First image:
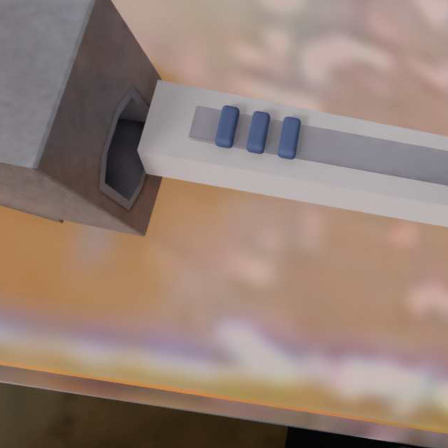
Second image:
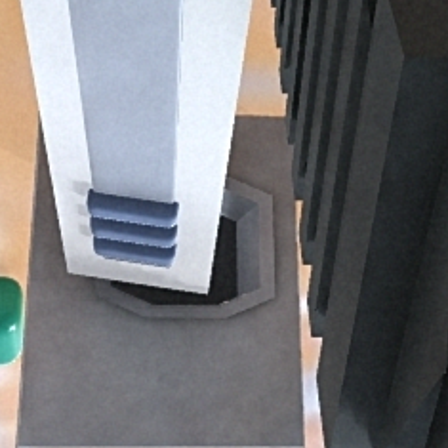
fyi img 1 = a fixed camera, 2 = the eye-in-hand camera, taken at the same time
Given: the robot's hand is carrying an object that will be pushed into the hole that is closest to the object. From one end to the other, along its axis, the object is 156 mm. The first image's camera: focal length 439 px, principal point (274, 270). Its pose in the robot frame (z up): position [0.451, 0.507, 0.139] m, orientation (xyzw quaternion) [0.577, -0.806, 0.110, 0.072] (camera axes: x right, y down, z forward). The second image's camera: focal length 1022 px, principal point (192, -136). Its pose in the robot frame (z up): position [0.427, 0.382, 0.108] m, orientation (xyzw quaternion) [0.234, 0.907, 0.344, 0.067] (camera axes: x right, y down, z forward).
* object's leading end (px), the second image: (143, 245)
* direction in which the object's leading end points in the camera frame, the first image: [-0.99, -0.17, -0.02]
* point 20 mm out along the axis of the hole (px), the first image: (209, 164)
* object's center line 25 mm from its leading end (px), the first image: (257, 146)
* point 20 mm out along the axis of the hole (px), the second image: (201, 228)
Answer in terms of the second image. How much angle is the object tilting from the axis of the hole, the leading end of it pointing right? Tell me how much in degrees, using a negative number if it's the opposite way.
4
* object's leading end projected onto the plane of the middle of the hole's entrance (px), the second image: (142, 248)
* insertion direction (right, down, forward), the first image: [-0.96, -0.20, 0.19]
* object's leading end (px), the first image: (152, 127)
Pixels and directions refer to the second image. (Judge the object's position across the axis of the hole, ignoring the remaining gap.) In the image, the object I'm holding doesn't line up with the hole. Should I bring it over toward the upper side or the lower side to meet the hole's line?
upper
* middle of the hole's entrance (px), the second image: (186, 243)
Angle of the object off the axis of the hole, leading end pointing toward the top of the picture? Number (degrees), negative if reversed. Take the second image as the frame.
-12
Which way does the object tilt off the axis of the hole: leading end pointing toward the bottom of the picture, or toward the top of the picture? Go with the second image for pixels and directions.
down
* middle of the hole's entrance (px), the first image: (130, 150)
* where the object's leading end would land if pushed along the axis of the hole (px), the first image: (136, 125)
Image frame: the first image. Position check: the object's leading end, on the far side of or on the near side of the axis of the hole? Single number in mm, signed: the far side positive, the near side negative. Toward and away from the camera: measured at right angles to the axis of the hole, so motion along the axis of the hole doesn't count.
1.8
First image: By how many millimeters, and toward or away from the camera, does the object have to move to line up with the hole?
1.8 mm toward the camera.
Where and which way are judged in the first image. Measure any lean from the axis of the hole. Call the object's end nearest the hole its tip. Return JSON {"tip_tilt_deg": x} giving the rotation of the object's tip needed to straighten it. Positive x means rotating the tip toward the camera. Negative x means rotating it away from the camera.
{"tip_tilt_deg": -12}
